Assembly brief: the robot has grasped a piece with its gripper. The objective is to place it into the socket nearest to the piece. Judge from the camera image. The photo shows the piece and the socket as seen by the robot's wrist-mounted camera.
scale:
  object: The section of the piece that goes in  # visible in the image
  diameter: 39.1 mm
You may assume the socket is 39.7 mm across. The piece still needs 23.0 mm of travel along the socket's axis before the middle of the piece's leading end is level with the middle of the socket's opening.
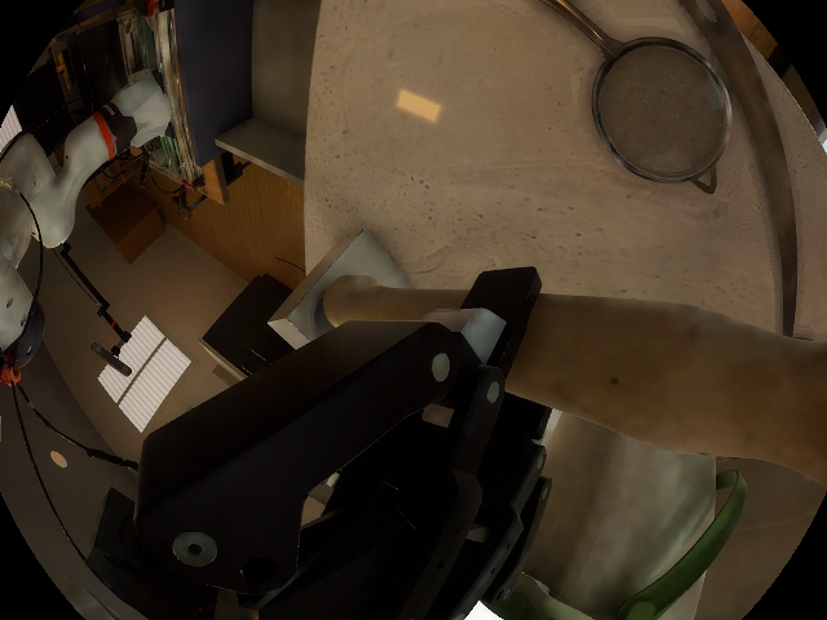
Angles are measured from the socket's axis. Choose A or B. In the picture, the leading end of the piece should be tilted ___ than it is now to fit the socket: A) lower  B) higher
A

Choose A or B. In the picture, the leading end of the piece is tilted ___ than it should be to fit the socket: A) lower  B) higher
B

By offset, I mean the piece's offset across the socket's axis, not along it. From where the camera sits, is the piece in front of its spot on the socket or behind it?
in front

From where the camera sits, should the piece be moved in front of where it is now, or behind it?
behind

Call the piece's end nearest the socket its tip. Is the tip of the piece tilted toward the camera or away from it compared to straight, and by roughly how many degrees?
Away from the camera, 10°
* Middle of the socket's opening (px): [337, 318]
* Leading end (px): [348, 302]
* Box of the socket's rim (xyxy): [314, 292, 358, 344]
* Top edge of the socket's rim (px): [332, 292]
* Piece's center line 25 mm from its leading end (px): [364, 306]
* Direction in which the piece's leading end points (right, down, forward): [-0.59, -0.12, 0.80]
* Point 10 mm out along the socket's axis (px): [344, 316]
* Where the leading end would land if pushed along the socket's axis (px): [332, 306]
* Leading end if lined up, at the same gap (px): [353, 315]
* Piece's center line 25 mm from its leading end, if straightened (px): [369, 297]
